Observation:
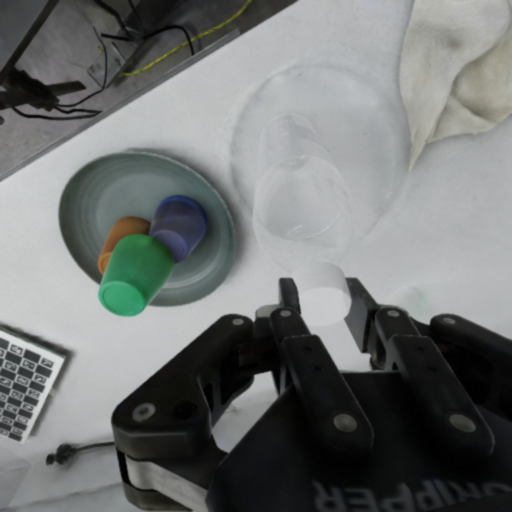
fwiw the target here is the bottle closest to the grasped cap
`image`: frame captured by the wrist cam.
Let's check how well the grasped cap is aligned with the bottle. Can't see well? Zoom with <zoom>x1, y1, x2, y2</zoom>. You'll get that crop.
<zoom>260, 230, 370, 340</zoom>
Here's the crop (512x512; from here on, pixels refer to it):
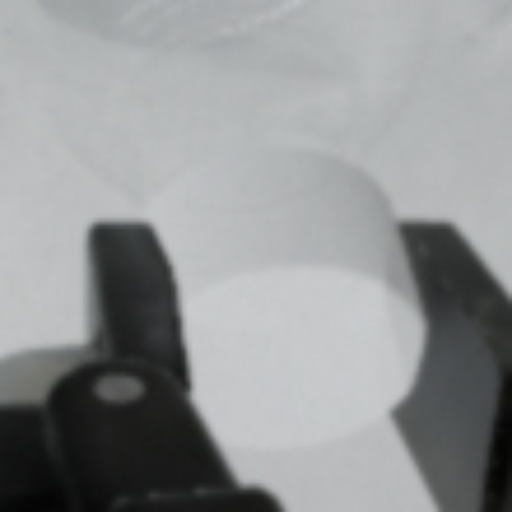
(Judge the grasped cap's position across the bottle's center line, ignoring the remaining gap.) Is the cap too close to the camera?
No.
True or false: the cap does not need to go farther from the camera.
True
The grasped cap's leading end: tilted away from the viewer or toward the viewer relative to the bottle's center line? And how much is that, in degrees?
toward, 8°
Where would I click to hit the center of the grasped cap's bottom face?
[262, 244]
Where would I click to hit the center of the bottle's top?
[243, 140]
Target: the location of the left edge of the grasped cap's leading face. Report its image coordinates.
[134, 268]
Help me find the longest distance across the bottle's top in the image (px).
273 px
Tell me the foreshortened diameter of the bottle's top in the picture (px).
221 px
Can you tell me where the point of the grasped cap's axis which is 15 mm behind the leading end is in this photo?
[283, 346]
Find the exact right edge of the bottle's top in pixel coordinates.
[380, 113]
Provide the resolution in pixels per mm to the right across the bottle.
8.3
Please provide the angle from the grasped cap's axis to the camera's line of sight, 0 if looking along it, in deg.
46°
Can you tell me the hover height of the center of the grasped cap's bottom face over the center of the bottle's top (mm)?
18.8 mm
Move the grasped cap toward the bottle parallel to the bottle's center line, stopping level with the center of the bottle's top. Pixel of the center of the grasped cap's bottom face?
[243, 151]
